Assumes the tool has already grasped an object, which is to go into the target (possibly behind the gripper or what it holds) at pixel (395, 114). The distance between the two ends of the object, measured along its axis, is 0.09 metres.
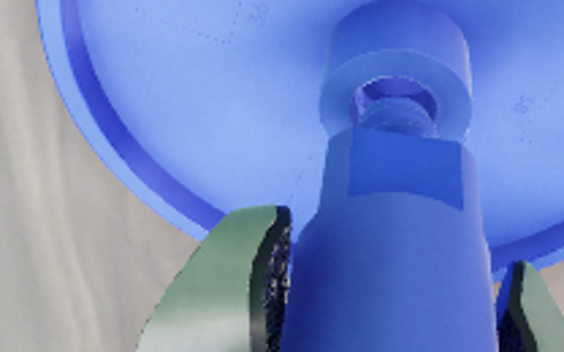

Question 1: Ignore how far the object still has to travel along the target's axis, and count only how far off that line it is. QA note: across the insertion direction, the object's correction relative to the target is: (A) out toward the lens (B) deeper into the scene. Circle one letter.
B
